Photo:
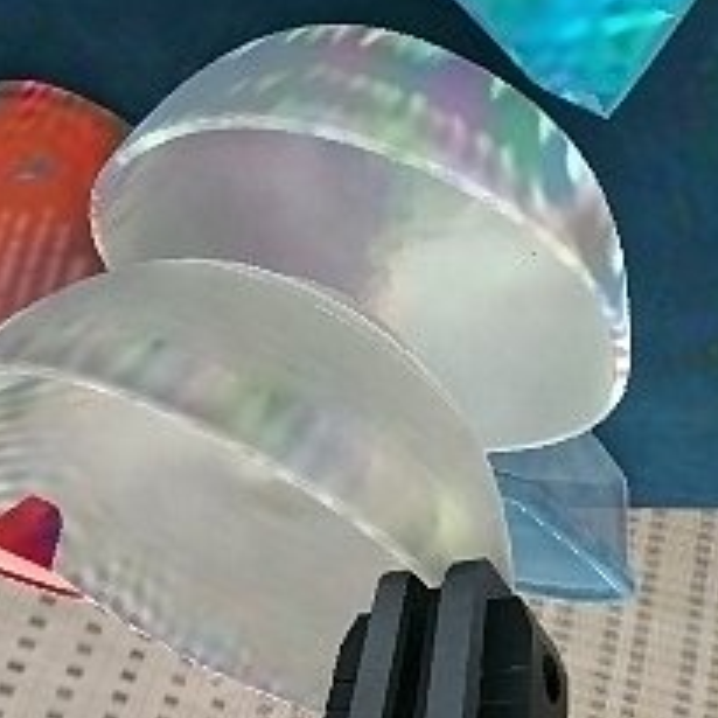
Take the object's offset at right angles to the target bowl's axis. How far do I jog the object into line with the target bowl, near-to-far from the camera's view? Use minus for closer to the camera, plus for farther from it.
-11 mm
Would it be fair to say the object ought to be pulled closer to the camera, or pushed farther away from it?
pulled
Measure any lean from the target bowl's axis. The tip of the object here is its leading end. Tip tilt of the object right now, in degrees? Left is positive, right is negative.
-9°
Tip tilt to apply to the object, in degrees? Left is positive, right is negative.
+9°
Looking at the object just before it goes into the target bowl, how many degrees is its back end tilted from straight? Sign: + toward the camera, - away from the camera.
+11°
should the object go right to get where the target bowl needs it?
yes
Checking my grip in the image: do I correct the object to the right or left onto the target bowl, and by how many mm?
Right, 2 mm
